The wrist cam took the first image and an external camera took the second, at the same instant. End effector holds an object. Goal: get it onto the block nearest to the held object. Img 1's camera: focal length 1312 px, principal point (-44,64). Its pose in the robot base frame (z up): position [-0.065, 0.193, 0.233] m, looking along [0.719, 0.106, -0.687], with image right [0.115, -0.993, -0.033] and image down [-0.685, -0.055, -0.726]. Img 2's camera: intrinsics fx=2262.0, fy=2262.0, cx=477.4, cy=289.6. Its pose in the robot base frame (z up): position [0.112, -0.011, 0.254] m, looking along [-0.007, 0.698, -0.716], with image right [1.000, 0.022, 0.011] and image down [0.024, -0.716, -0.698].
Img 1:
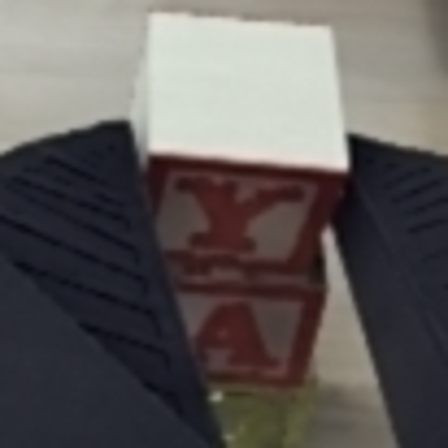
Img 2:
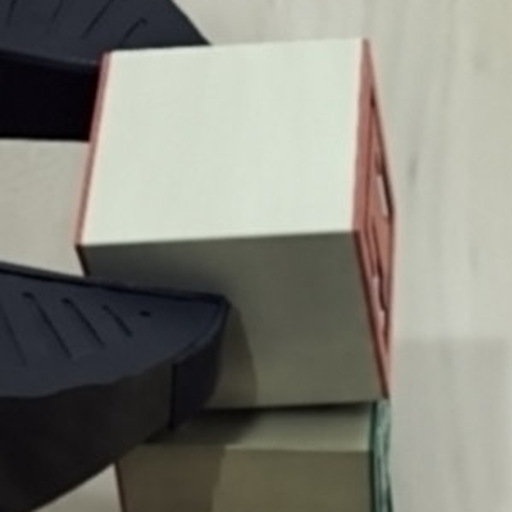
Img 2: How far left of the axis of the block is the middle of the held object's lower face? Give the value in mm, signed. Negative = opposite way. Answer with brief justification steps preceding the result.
Bottom at (266,309), block at (253,351)
Gap along the axis ≈ 3.1 mm
Pushed straight on, it lands at (268,327)
Its miss has a component of 16.2 px right
Scale that way ≈ 8.51 px/mm
Offset = 16.2 / 8.51 = 1.9 mm
Final answer: -1.9

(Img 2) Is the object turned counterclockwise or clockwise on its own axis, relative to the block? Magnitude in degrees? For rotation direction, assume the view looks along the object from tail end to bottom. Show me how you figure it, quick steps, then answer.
Across its bottom, its midline runs from (140,315) to (393,303)
Matched to the block, that would run from (141,314) to (393,304)
So it's rolled about 1° counterclockwise
Final answer: 1° counterclockwise

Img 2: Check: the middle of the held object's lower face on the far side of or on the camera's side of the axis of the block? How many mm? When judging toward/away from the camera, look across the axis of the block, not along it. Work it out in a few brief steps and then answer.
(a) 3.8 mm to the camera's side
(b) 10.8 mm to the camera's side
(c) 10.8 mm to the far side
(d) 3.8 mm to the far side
Img 2: bottom at (266,309), block at (253,351)
Img 1: bottom at (212,195), block at (234,214)
Let g be the gap along the axis, d the offset away from img 2's camera, and s the offset to the right in img 2
s ≈ 1.9 mm
In img 2 it looks 4.8 mm out along the axis: 0.68 g + 0.73 d = 4.8
In img 1 it looks -4.2 mm across the axis (right is positive): -0.95 d - 0.31 s = -4.2
Solving: g = 3.0 mm, d = 3.8 mm
Final answer: d

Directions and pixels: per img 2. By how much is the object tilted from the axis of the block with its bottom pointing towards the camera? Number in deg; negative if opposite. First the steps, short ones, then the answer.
If it were straight, the object would be seen about 44° from end-on
It's seen about 41° from end-on
Its tail end leans 44 - 41 = 3° towards the camera, so its bottom points away from the camera
Final answer: -3

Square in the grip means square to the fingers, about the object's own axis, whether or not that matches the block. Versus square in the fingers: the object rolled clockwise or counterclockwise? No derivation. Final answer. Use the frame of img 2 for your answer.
Clockwise

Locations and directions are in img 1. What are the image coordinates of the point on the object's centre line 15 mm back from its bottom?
(227,141)

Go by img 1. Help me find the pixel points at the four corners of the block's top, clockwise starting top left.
(148,144), (315,154), (330,291), (146,278)

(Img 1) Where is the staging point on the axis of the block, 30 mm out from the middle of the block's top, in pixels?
(256,89)

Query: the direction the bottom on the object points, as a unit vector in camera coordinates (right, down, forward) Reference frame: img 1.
[-0.02, 0.66, 0.75]

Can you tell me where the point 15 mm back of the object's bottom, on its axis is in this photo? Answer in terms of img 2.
(246,224)

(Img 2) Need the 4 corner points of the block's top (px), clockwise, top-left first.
(140,260), (389,266), (376,450), (107,444)

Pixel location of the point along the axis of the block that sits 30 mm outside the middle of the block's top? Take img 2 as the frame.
(237,163)

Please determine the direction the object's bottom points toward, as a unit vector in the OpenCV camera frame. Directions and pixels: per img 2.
[0.08, 0.65, 0.76]

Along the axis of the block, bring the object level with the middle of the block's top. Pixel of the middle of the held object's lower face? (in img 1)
(210,206)

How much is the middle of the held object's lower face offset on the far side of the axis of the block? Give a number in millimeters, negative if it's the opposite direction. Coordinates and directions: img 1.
0.7

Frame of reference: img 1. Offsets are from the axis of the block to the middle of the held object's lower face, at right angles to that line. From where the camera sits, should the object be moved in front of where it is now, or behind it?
in front

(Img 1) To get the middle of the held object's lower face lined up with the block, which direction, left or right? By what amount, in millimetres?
4.1 mm right
